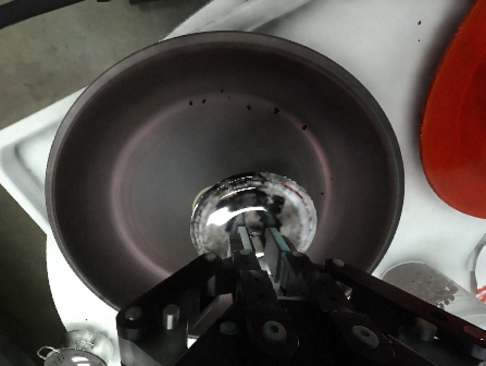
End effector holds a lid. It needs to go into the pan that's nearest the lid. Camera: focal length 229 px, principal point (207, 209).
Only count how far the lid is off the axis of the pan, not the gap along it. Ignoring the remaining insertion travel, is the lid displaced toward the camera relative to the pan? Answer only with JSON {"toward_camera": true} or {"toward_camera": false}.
{"toward_camera": true}

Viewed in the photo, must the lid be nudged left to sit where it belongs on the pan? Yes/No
Yes

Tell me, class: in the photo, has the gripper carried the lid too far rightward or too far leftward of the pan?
It has carried it too far rightward.
